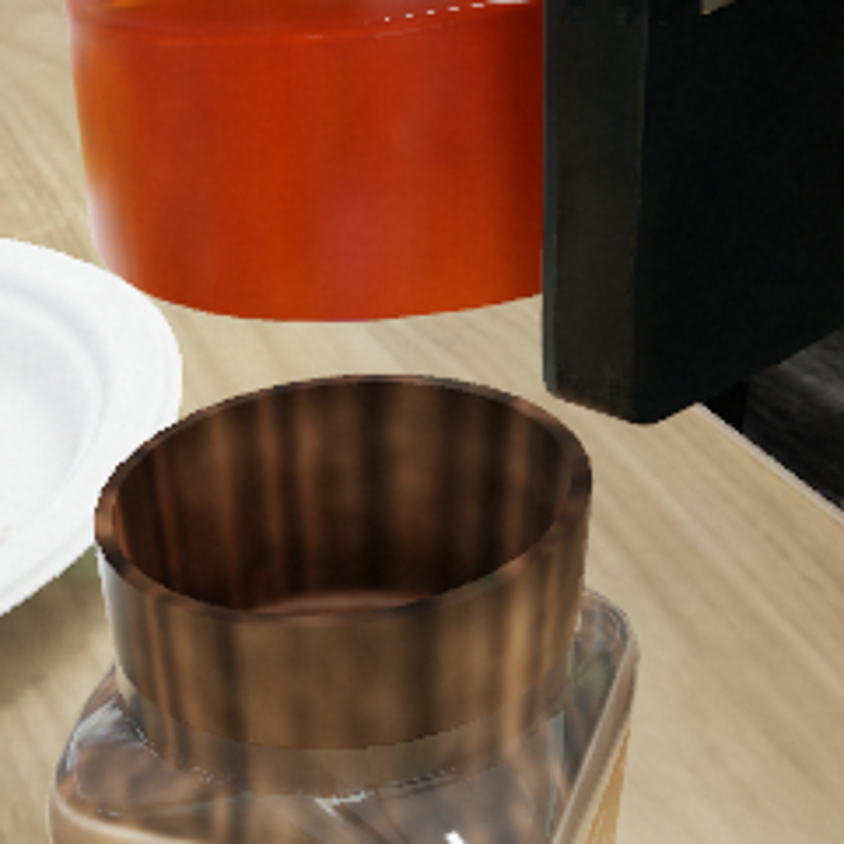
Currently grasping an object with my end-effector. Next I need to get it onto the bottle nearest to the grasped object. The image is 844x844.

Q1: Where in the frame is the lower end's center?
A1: (411, 179)
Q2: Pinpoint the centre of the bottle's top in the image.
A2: (331, 486)
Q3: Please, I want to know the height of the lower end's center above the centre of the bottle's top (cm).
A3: 2.05 cm
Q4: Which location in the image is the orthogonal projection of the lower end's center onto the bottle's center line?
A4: (322, 219)
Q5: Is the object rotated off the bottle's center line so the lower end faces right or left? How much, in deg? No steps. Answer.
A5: 0 degrees
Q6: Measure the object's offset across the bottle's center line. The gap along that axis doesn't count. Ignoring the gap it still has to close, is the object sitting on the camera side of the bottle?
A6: No
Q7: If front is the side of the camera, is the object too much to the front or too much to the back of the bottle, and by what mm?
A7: Too much to the back, 5.0 mm.
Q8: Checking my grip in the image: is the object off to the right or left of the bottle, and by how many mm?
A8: Right, 5.9 mm
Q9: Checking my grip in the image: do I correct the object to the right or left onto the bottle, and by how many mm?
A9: Left, 5.9 mm
